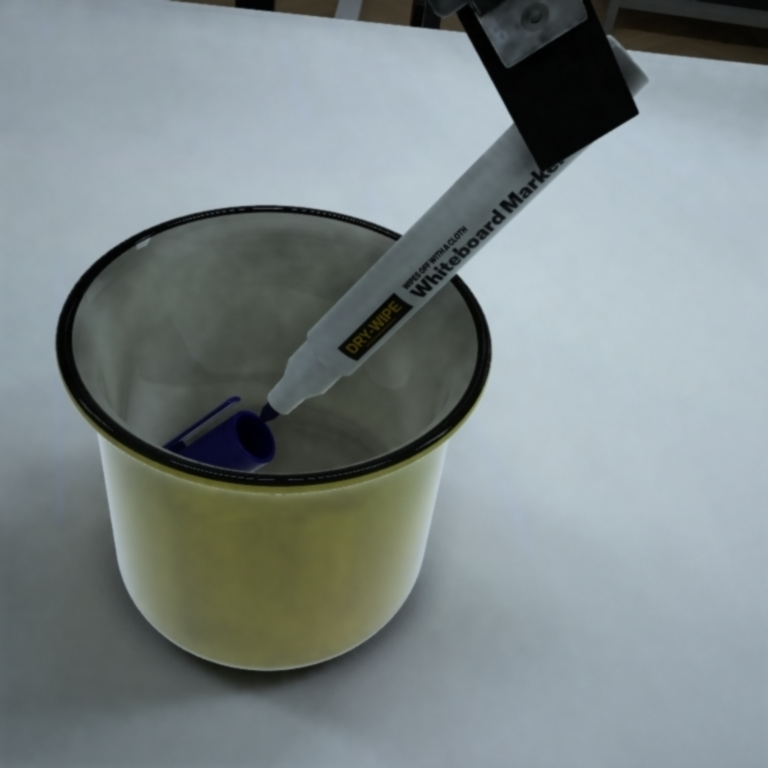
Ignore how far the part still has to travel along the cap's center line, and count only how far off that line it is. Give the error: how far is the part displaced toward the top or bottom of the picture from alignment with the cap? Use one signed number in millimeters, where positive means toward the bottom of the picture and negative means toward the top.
-2.6 mm

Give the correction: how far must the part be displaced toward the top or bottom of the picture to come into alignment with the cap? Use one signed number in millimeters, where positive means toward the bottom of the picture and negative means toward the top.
+2.6 mm

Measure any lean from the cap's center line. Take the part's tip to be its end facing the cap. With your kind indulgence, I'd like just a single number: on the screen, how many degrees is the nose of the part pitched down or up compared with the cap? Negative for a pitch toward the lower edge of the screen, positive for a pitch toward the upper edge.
-10.4°

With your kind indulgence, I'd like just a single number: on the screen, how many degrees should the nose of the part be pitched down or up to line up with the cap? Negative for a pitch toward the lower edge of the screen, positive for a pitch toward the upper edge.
+10.4°

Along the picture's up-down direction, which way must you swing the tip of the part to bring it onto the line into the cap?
Upward
